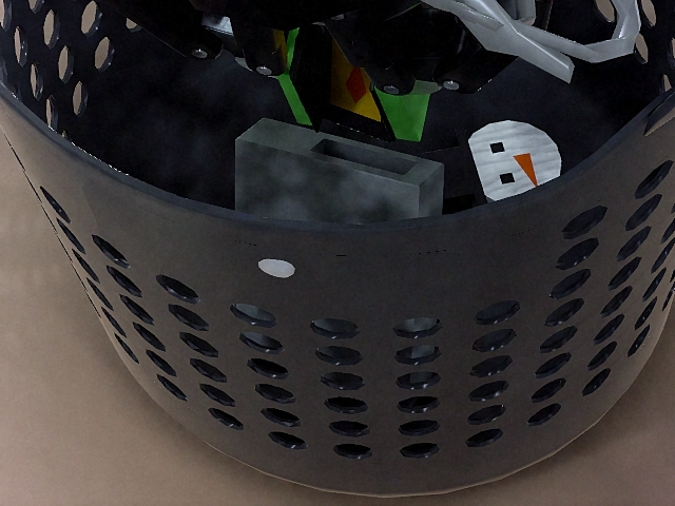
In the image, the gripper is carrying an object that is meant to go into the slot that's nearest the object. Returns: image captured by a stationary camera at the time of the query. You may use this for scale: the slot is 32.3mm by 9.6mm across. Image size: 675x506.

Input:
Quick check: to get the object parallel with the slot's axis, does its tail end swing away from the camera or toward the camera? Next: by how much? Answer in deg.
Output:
0°
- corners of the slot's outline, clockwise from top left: (309, 150), (324, 138), (417, 162), (403, 175)
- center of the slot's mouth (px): (363, 156)

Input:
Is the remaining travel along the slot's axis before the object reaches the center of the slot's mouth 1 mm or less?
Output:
no

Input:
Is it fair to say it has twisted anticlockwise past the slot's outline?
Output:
No

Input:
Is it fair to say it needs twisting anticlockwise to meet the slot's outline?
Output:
Yes
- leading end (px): (362, 126)

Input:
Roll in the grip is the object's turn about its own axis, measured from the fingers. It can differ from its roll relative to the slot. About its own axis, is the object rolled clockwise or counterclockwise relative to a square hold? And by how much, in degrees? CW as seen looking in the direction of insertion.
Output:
clockwise, 22°
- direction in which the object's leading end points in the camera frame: [-0.03, 0.87, 0.48]

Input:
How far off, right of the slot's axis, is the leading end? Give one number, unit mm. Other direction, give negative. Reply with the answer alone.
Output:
-0.6
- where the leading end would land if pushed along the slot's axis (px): (361, 156)
